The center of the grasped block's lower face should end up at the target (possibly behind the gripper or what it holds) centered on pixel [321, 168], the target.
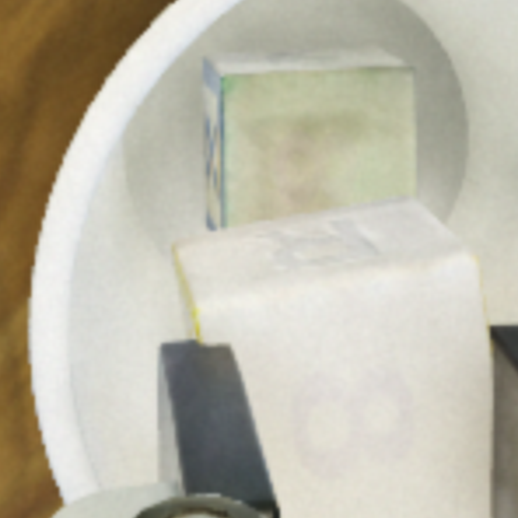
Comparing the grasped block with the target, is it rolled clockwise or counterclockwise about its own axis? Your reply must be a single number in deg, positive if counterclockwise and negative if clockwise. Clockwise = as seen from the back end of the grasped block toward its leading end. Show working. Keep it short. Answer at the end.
Across its leading end, its midline runs from (189, 357) to (431, 310)
Matched to the target, that would run from (187, 341) to (433, 326)
So it's rolled about 8° counterclockwise
Answer: 8
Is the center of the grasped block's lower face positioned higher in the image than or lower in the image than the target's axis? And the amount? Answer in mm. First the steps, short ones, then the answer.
Leading end at (311, 333), target at (321, 168)
Gap along the axis ≈ 52.5 mm
Pushed straight on, it lands at (252, 231)
Its miss has a component of 61.8 px down in the image
Scale that way ≈ 6.56 px/mm
Offset = 61.8 / 6.56 = 9.4 mm
Answer: lower, 9.4 mm
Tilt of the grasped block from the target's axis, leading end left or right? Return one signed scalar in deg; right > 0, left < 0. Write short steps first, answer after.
Leading end at (311, 333)
20 mm back along its center line: (343, 391)
If it were straight, that would be at (343, 389)
The difference has a component of 0.3 px left
At about 9.31 px/mm, that's 0.3 / 9.31 = 0.0 mm
Its back end leans asin(0.0 / 20) = 0° that way
Answer: 0
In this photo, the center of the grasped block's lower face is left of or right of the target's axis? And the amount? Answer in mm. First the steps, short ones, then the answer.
Leading end at (311, 333), target at (321, 168)
Gap along the axis ≈ 52.5 mm
Pushed straight on, it lands at (252, 231)
Its miss has a component of 69.1 px left
Scale that way ≈ 6.58 px/mm
Offset = 69.1 / 6.58 = 10.5 mm
Answer: left, 10.5 mm
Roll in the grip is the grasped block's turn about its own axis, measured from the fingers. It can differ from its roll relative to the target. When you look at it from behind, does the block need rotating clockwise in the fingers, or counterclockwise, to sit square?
clockwise
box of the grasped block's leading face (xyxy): [168, 191, 449, 475]
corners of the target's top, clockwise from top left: (219, 73), (417, 64), (421, 260), (225, 271)
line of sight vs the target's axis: 15 degrees
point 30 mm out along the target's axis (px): (361, 211)
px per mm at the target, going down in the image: 6.6
